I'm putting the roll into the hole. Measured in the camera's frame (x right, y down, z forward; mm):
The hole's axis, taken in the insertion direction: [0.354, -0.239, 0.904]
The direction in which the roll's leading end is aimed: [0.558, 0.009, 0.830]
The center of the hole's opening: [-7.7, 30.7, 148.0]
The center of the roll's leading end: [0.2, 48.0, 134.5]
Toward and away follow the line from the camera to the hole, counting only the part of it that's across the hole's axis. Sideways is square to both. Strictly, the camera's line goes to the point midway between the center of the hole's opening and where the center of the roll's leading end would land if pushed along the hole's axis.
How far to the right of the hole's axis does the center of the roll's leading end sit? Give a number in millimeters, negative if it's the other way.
18.7
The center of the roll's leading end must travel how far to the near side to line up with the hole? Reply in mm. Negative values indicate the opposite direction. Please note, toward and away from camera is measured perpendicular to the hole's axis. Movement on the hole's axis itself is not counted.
3.7
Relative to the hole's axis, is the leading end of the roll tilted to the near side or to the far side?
far side
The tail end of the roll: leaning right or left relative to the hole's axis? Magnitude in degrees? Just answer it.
left, 19°
